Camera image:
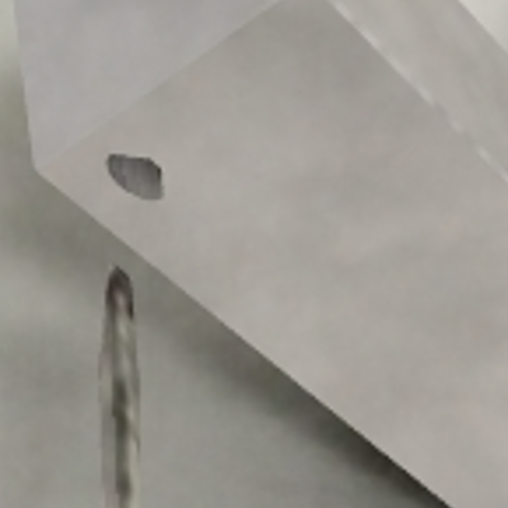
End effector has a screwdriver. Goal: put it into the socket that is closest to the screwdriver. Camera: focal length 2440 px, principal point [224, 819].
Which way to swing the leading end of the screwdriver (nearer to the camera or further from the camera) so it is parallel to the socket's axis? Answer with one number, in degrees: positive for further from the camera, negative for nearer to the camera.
-2
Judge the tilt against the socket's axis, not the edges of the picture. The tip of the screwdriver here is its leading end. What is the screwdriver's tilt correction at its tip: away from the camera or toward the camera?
The tip needs 2° toward the camera.
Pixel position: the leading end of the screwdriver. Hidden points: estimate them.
[118, 271]
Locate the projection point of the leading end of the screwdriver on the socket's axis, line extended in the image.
[149, 246]
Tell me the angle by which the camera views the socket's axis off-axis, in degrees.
44
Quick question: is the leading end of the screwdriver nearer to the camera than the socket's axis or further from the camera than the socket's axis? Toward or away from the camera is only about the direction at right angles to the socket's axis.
Further
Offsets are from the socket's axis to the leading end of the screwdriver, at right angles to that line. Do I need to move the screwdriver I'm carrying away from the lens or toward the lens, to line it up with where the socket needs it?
I need to move it toward the lens.
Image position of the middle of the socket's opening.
[138, 175]
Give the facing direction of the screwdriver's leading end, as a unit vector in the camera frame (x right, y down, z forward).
[-0.04, -0.84, 0.54]
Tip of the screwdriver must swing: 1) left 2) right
1
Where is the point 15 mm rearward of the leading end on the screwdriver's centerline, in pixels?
[120, 386]
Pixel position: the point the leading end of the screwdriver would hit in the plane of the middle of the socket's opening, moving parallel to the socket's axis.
[108, 200]
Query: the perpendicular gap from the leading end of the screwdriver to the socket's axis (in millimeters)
4
